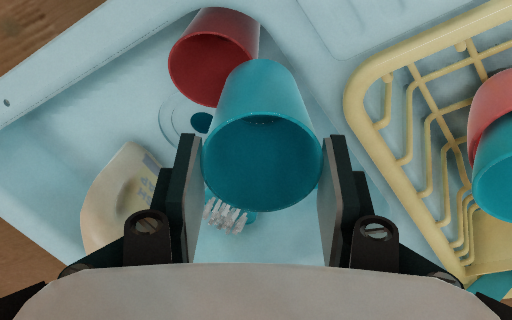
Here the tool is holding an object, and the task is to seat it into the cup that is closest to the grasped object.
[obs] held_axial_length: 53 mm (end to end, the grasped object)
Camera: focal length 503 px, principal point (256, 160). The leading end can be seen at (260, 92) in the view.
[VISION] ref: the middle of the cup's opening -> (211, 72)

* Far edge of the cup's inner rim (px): (203, 104)
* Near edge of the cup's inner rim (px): (220, 36)
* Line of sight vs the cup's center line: 36°
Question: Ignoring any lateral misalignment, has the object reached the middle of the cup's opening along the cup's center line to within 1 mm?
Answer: No
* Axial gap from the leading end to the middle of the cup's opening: 18.2 mm
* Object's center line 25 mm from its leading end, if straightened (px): (251, 130)
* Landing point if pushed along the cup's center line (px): (265, 68)
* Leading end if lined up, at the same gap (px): (203, 95)
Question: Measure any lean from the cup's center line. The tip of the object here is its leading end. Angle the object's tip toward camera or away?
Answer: toward
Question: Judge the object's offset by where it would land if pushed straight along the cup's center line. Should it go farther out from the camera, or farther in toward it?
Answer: Farther out from the camera, 10.6 mm.
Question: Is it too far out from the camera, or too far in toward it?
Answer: Too far in toward the camera, 10.6 mm.
